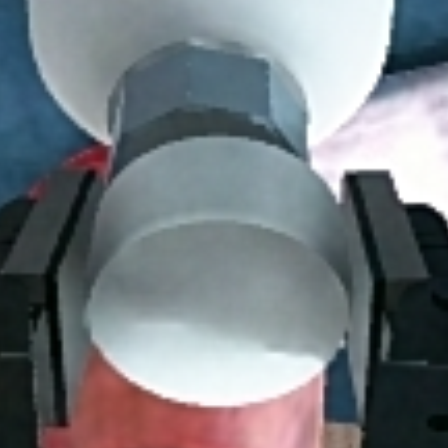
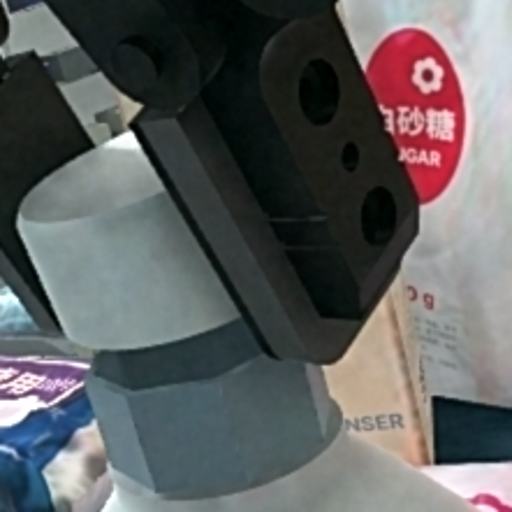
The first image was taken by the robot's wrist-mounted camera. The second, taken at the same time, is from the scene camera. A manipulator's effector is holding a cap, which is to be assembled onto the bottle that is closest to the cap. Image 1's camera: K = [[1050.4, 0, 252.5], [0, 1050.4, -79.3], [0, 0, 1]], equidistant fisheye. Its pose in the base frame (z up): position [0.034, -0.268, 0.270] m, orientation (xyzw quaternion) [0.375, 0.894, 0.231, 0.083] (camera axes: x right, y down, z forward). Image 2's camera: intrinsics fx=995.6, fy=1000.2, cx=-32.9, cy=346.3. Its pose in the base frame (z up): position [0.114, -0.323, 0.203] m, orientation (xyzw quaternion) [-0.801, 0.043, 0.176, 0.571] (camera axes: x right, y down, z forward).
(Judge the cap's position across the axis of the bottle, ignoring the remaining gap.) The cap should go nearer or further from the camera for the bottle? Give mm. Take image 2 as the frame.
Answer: Nearer, 4.2 mm.
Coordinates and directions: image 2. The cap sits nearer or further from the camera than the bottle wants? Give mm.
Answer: Further, 4.2 mm.
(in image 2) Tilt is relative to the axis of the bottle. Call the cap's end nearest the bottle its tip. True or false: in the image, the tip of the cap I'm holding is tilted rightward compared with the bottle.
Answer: True
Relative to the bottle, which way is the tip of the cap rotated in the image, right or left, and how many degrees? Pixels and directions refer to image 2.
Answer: Right, 4 degrees
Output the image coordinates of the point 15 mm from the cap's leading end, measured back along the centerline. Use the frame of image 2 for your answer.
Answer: (149,175)
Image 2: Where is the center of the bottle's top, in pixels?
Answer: (192,342)
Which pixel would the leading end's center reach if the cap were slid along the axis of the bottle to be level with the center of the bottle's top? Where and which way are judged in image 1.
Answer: (219,203)
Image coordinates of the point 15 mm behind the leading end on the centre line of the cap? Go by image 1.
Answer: (218,309)
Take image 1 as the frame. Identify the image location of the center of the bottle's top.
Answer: (206,183)
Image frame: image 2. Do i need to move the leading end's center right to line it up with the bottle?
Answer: no
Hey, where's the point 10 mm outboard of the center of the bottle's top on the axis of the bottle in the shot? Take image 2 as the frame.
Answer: (172,272)
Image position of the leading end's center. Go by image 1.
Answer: (219,238)
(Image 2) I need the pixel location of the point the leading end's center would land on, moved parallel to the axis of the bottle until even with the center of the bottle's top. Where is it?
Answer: (202,328)
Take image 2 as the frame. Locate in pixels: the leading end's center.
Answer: (188,277)
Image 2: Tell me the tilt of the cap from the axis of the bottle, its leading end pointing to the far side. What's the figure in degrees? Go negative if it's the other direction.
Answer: 5
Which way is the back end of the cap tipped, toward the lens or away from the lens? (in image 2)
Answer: Toward the lens
